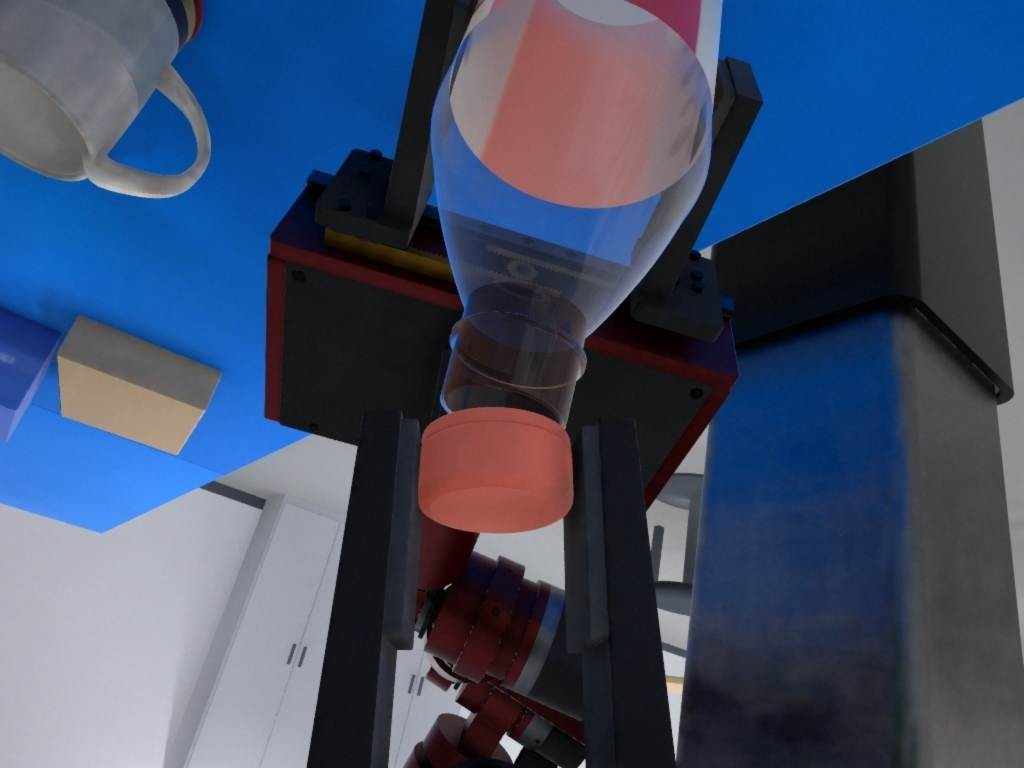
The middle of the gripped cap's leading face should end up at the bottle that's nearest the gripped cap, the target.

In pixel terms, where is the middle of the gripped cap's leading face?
[496, 440]

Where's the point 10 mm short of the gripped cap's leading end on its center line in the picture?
[495, 487]

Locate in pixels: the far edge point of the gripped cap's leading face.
[490, 470]

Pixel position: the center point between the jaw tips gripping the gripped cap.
[497, 447]

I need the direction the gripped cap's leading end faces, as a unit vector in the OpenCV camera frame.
[0.01, -0.86, 0.51]

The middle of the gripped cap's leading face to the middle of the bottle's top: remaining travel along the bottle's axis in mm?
4 mm

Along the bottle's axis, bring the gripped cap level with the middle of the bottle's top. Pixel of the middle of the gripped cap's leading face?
[500, 423]

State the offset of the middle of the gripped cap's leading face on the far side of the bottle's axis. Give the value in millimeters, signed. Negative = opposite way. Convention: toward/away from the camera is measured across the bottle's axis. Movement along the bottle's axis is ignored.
+5

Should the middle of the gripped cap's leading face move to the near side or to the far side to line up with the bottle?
Near side

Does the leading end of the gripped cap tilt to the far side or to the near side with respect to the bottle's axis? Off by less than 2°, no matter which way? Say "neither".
Far side

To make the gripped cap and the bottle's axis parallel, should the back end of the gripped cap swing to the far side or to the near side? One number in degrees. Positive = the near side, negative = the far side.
-6

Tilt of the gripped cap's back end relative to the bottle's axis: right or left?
Right
